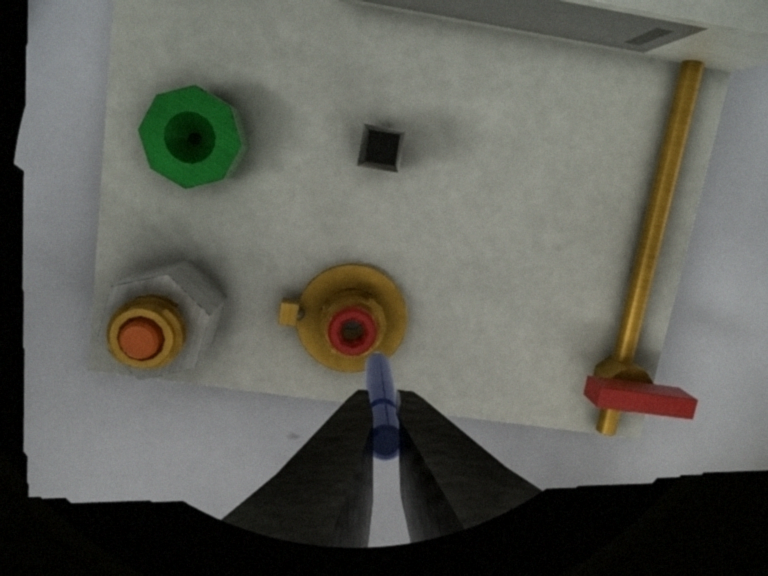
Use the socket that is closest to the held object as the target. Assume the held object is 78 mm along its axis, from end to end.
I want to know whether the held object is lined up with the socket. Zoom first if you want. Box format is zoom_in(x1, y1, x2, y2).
zoom_in(330, 290, 450, 410)
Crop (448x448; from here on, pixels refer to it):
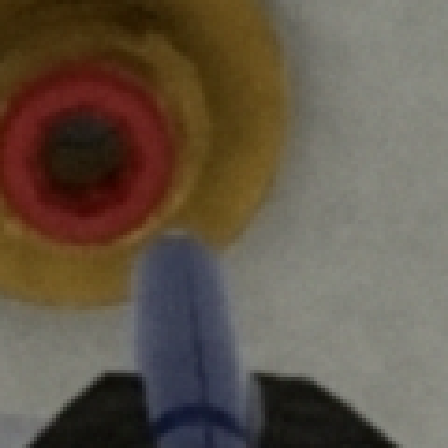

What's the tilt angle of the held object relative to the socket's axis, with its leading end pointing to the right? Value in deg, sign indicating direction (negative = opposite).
+1.1

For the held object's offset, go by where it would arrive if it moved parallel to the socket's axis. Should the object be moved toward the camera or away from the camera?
toward the camera

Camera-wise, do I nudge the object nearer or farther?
nearer

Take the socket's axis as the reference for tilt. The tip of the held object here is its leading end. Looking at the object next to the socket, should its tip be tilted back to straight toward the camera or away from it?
Its tip should be tilted back toward the camera.

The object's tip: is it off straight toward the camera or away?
Away, by 4.6°.

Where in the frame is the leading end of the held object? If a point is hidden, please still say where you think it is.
(174, 249)

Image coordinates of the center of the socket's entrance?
(84, 160)

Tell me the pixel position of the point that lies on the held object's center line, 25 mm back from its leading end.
(182, 324)

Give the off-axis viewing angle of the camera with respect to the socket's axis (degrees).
15.5

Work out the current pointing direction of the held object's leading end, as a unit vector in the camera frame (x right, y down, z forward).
[-0.04, -0.12, 0.99]

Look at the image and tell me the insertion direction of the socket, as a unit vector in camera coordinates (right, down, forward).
[-0.06, -0.20, 0.98]

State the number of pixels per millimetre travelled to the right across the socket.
10.3

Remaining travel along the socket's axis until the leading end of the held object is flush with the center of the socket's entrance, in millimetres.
25.6 mm

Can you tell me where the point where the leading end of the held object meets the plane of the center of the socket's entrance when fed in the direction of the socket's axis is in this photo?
(161, 169)
